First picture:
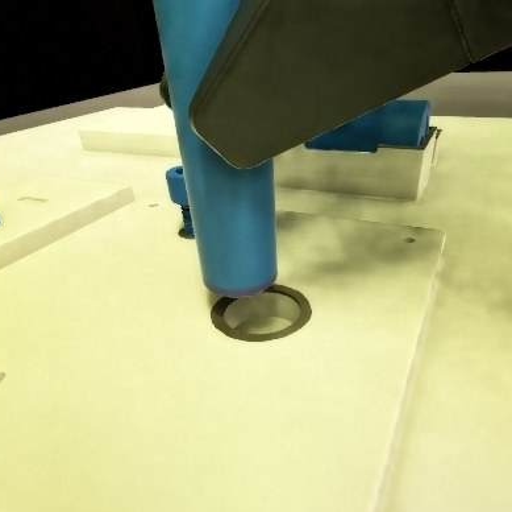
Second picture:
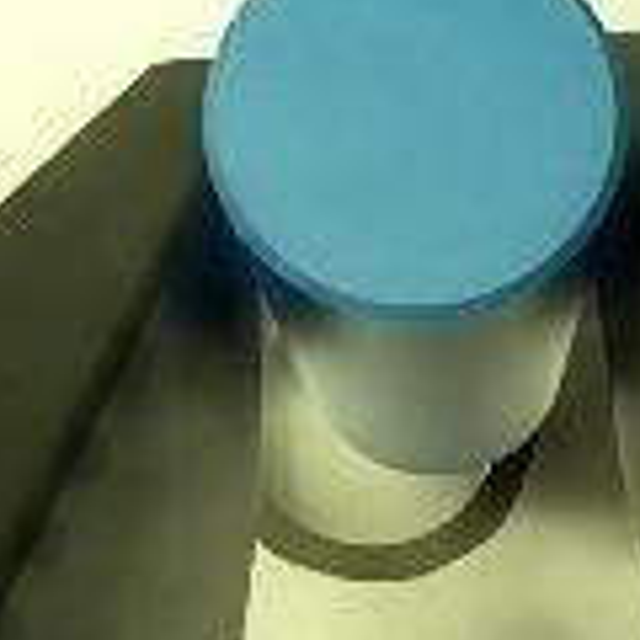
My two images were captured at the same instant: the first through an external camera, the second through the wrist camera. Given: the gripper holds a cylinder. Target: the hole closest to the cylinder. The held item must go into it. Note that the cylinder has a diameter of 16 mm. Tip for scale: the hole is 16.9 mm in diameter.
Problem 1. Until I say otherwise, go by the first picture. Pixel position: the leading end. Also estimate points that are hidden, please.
(240, 276)
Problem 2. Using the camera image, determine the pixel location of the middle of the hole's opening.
(261, 309)
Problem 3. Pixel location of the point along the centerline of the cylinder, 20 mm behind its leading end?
(230, 185)
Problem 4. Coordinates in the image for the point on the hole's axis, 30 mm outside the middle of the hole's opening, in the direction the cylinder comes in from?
(249, 170)
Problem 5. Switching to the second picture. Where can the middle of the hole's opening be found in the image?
(366, 409)
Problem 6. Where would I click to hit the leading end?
(430, 344)
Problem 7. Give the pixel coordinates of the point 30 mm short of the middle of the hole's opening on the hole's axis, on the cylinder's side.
(373, 321)
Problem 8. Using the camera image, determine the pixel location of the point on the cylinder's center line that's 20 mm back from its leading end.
(424, 275)
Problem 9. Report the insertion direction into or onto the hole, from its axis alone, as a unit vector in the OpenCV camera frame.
[0.11, 0.34, 0.93]
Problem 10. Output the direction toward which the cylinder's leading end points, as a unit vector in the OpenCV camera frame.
[0.17, 0.34, 0.93]
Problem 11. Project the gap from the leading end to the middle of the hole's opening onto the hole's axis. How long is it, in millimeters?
7.1 mm
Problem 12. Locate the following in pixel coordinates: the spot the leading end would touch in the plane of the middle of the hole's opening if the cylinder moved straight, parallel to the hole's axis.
(425, 364)
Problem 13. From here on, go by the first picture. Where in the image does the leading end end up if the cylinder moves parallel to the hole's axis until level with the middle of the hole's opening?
(243, 304)
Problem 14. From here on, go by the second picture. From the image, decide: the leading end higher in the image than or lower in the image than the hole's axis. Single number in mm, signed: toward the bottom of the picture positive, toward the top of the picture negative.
-2.9
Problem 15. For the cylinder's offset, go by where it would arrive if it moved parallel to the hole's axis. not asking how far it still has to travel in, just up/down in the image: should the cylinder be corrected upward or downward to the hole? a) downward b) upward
a
